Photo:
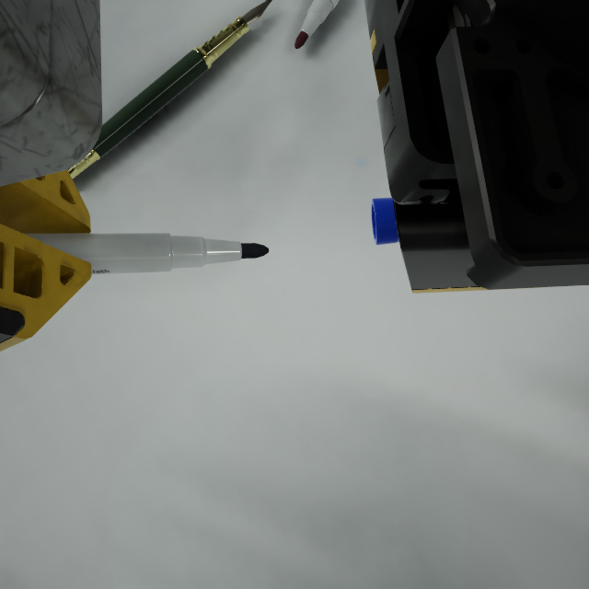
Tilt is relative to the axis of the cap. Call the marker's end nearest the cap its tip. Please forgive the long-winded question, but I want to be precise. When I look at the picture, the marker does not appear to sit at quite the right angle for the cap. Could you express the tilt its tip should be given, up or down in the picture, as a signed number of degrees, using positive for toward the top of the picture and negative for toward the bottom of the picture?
+4°

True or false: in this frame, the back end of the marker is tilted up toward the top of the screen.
True

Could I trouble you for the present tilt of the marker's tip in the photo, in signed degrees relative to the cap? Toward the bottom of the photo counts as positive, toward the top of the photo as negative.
+4°

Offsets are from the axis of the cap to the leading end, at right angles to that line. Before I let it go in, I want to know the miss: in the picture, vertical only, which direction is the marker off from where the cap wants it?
Down

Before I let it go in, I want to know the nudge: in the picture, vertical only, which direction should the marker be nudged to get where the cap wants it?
Up

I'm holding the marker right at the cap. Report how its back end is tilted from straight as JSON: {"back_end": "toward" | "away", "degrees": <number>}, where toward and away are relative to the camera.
{"back_end": "toward", "degrees": 15}
